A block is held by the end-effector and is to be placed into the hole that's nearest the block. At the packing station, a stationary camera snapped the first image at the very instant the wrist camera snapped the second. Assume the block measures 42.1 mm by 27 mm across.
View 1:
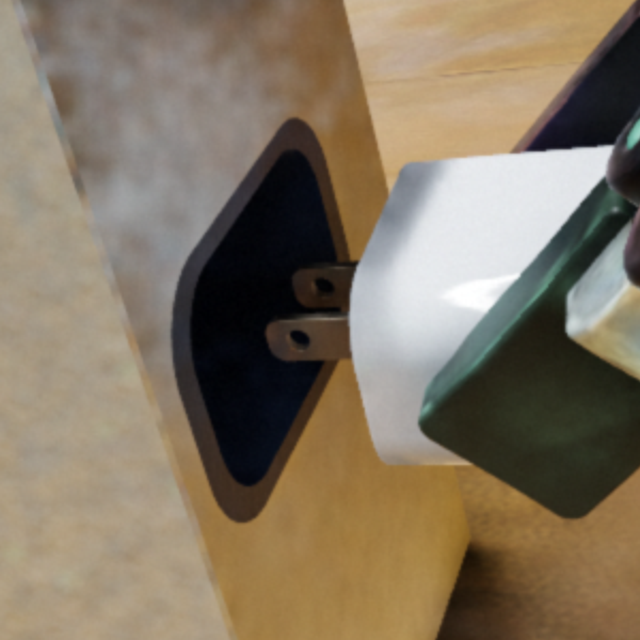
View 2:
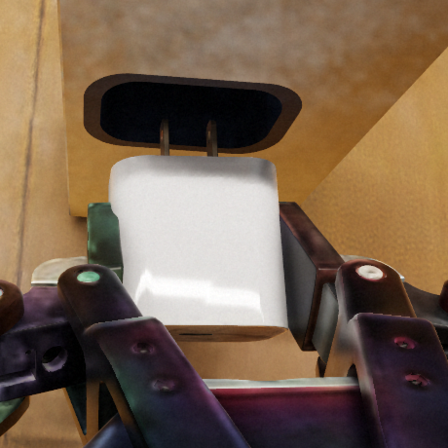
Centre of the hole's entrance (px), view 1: (274, 310)
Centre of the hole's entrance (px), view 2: (187, 118)
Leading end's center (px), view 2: (187, 122)
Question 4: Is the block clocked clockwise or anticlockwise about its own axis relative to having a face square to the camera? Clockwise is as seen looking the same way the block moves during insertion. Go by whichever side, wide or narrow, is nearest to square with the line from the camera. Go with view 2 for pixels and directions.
Clockwise
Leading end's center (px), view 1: (282, 311)
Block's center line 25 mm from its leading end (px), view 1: (468, 304)
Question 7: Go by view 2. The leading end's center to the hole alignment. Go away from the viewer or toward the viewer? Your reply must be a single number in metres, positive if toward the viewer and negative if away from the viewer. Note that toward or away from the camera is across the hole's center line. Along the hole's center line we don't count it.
0.0004
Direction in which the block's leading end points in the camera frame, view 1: [-0.91, 0.07, 0.40]
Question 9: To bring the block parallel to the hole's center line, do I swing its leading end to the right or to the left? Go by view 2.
Right
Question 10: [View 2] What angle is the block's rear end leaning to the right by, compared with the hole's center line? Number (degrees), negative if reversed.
4
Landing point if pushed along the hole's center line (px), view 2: (187, 118)
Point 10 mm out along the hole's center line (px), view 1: (344, 309)
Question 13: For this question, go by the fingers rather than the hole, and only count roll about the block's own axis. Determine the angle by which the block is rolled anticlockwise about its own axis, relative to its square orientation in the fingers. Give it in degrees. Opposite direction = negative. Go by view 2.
-1
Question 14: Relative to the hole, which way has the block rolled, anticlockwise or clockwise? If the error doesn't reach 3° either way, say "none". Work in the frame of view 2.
none
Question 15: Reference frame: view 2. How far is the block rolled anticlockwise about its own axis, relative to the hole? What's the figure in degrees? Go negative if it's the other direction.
-1
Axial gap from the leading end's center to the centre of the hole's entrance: 0.0010 m
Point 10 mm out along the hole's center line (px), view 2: (186, 152)
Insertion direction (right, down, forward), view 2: [0.06, -0.97, 0.25]
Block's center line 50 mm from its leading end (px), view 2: (194, 304)
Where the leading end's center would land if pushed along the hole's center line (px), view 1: (274, 312)
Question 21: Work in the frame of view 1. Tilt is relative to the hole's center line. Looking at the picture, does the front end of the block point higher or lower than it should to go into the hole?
lower
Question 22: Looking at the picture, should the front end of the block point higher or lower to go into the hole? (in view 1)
higher
